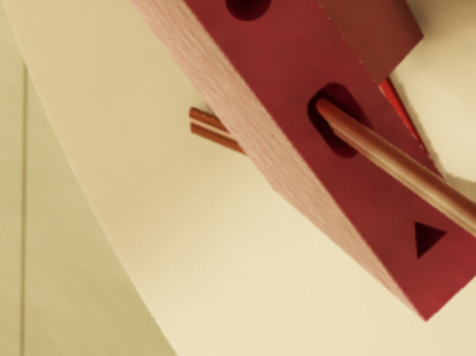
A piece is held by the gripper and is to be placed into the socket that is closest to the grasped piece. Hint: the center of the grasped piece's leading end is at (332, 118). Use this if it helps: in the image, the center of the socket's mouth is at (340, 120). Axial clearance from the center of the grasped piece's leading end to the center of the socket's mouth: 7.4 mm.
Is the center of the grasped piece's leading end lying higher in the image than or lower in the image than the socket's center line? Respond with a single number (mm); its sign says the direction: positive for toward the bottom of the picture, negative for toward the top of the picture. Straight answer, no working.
-3

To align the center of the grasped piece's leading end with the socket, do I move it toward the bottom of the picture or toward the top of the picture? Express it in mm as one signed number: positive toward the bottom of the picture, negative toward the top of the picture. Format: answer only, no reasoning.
+3

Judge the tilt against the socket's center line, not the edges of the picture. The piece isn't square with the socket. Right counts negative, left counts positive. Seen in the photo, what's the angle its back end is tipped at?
5.1°

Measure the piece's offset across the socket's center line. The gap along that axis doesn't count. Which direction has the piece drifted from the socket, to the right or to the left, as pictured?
It has drifted to the left.

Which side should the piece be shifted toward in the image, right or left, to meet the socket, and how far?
Right, 4 mm

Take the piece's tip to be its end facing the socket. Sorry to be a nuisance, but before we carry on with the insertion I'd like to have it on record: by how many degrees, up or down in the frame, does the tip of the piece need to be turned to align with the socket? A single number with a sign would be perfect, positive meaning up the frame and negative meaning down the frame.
+4.1°

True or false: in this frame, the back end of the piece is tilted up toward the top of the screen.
True
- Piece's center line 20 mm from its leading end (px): (387, 157)
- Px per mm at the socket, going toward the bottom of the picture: 7.5
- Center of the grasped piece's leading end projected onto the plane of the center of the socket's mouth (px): (309, 102)
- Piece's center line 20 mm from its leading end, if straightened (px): (402, 167)
